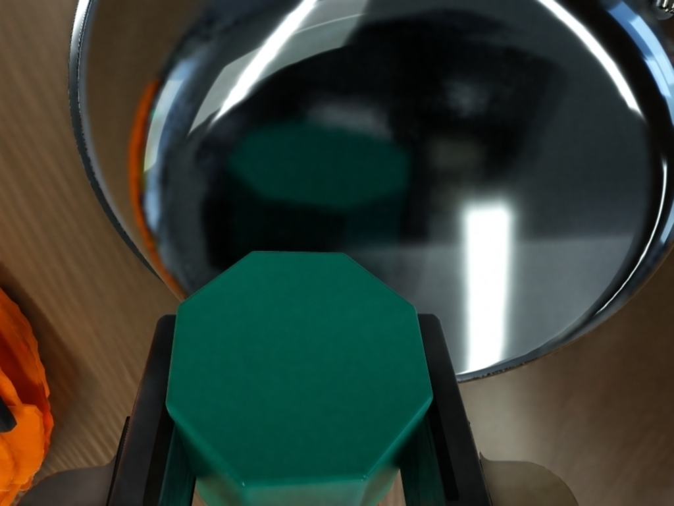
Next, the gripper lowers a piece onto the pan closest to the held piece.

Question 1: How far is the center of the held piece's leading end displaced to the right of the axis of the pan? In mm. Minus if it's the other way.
-19.3
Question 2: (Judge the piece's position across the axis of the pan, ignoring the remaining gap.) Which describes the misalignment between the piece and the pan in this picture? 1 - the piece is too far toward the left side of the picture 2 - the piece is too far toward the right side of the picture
1
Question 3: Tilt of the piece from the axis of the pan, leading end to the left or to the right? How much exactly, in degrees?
5° left
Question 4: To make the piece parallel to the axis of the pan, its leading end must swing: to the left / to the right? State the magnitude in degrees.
5° right
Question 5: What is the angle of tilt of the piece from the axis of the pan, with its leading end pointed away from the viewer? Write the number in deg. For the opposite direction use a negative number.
-6
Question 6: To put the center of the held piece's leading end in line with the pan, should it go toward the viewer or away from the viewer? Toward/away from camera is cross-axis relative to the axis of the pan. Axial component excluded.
toward
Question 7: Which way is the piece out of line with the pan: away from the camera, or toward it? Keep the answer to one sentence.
It is out of line away from the camera.
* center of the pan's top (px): (400, 255)
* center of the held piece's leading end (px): (296, 316)
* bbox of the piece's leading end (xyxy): [243, 248, 353, 366]
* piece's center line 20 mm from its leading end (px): (295, 413)
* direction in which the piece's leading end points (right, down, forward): [-0.04, -0.76, 0.65]
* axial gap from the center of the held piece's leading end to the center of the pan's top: 4.3 mm
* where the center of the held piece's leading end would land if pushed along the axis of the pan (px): (298, 299)
